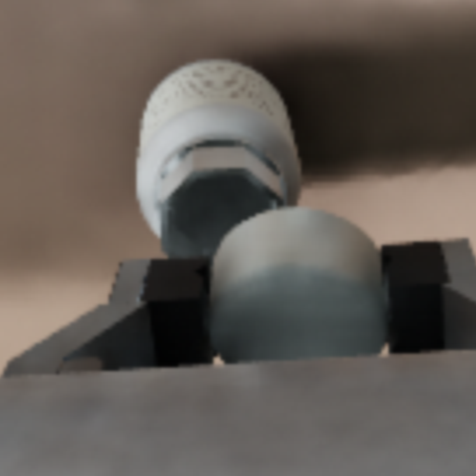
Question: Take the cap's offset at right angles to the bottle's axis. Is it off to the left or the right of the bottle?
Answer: right

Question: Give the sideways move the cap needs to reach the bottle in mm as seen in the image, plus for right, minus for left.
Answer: -12.2 mm

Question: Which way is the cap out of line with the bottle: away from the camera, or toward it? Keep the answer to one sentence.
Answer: It is out of line away from the camera.

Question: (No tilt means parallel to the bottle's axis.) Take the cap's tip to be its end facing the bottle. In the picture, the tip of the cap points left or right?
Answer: right

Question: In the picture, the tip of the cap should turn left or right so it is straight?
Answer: left

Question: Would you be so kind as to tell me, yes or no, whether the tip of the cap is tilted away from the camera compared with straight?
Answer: No

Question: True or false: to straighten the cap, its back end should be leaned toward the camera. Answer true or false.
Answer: true
